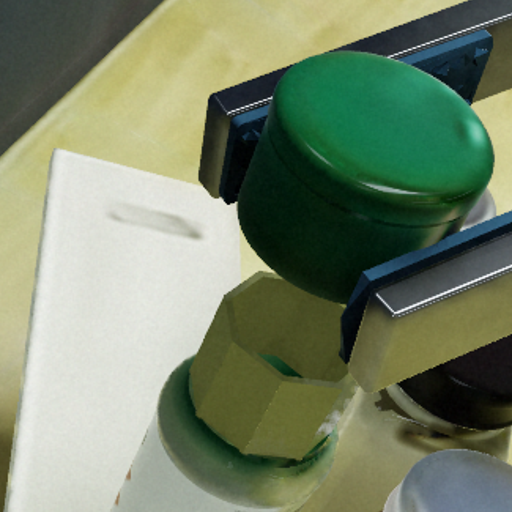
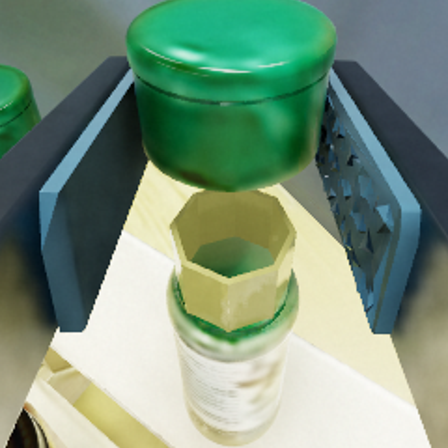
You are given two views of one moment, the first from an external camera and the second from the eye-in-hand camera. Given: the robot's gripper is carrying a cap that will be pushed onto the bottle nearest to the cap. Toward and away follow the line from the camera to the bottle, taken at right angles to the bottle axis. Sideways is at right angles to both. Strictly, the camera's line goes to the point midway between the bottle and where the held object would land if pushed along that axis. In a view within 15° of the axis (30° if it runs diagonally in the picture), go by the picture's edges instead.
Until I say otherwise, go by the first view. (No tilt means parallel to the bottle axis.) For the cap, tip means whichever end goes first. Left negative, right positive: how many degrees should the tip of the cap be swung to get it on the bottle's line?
-2°
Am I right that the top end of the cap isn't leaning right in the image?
Yes
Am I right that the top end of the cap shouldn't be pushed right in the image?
No
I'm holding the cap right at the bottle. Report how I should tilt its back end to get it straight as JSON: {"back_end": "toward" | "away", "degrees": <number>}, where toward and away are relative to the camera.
{"back_end": "away", "degrees": 3}
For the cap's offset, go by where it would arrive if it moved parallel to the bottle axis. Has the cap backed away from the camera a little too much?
No
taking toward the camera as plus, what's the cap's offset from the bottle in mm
+3.2 mm
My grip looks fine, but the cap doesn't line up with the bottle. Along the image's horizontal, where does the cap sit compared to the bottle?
To the left of it.
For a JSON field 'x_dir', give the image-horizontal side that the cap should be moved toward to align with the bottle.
right
